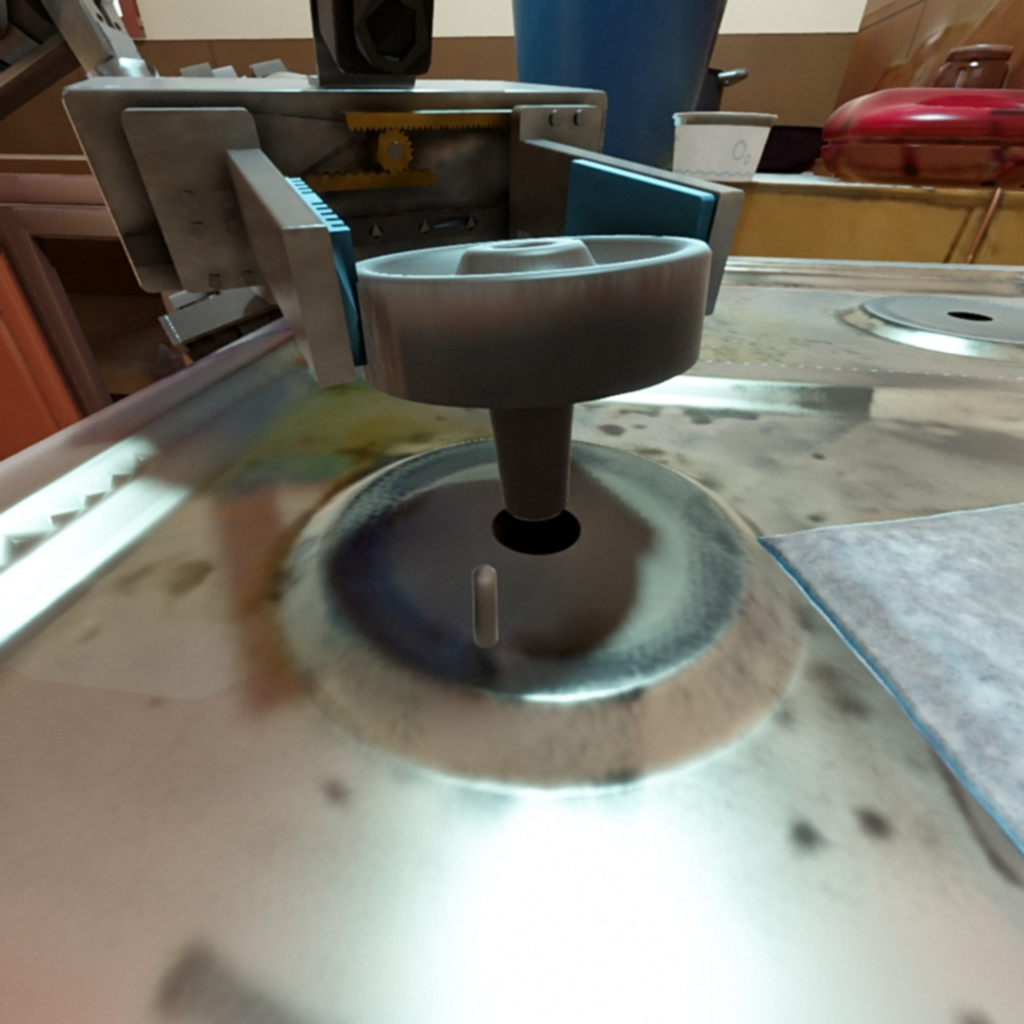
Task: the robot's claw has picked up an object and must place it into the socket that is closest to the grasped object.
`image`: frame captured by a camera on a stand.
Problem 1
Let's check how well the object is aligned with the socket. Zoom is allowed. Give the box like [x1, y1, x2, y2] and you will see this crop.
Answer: [330, 210, 760, 640]
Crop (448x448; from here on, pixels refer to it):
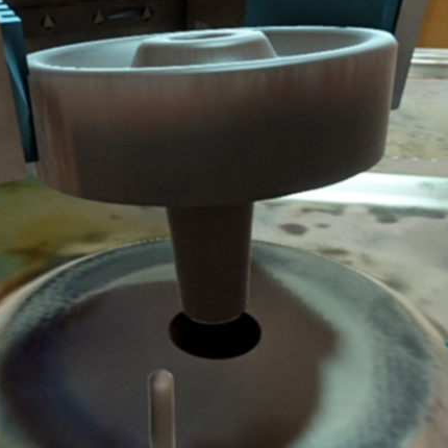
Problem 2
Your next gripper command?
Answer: Tilt the object's rear end 4° right and 3° towards the camera, pivoting on its bottom. Then guide it straight in.
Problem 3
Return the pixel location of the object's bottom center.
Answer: (214, 307)
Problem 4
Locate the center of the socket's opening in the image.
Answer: (214, 330)
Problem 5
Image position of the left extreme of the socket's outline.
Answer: (167, 327)
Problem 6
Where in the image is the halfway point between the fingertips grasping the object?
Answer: (223, 73)
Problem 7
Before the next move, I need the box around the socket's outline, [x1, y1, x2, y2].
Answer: [167, 304, 261, 359]
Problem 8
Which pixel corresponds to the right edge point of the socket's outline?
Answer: (261, 332)
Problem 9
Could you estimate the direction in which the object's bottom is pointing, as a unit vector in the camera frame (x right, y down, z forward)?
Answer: [0.06, 0.86, 0.51]
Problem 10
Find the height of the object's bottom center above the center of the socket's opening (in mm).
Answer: 6
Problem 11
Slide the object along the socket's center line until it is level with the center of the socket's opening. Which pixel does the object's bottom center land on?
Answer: (213, 331)
